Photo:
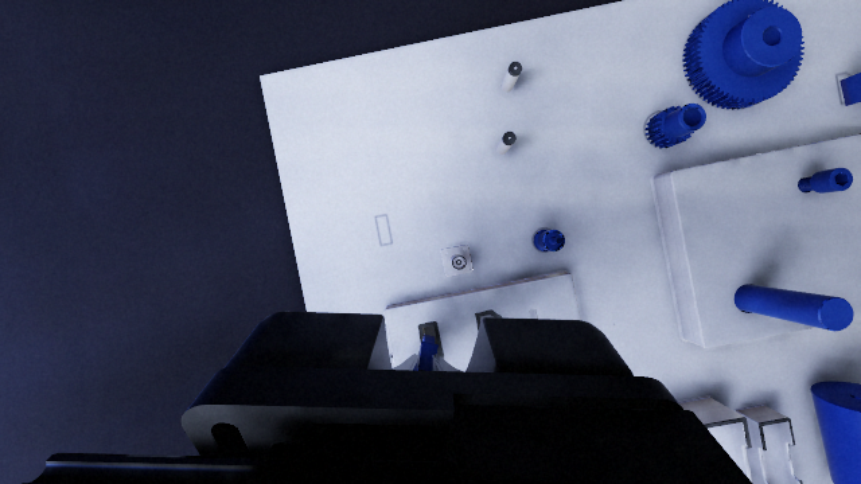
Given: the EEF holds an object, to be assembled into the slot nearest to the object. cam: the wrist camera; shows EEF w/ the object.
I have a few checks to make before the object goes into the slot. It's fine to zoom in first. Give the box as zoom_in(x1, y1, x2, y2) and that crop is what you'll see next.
zoom_in(350, 280, 490, 420)
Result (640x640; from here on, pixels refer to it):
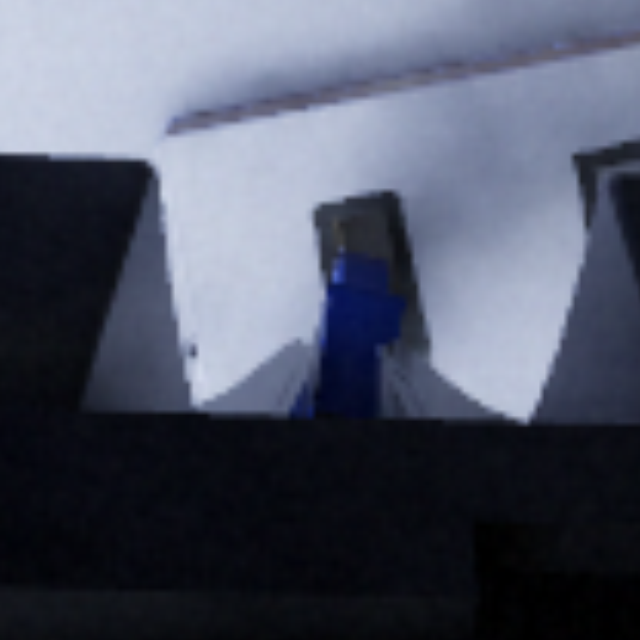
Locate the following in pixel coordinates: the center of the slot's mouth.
x=371, y=286
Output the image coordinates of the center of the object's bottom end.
x=347, y=316
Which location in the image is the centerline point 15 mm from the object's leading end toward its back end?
x=344, y=390
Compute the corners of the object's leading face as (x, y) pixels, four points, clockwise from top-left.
x=341, y=249, x=389, y=260, x=354, y=381, x=307, y=370
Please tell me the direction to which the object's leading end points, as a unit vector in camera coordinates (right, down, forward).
[0.01, -0.21, 0.98]
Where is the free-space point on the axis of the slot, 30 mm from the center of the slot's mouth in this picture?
x=368, y=388
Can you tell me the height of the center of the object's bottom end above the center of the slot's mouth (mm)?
3.1 mm
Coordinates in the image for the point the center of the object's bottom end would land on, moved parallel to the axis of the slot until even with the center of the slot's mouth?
x=348, y=306
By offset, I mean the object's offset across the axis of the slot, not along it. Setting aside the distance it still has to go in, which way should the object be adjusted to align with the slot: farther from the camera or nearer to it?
Nearer
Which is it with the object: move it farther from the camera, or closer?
Move it closer to the camera, 2.9 mm.
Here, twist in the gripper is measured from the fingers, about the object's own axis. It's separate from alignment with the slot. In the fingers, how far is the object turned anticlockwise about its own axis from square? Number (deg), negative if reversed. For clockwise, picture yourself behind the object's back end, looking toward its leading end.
-12.4
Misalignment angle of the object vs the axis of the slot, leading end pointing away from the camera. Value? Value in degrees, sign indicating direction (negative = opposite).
-11.7
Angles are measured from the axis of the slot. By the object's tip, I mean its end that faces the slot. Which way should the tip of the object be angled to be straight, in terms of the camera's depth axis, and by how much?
Away from the camera, 11.7°
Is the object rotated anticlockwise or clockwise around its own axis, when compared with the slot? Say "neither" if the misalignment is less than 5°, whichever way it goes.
clockwise
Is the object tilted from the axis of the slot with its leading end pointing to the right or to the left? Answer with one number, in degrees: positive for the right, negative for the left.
-0.9
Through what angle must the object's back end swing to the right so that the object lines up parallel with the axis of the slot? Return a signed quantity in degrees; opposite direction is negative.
-0.9
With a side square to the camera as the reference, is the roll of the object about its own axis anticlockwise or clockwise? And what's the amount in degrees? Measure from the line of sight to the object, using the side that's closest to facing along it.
clockwise, 12.2°
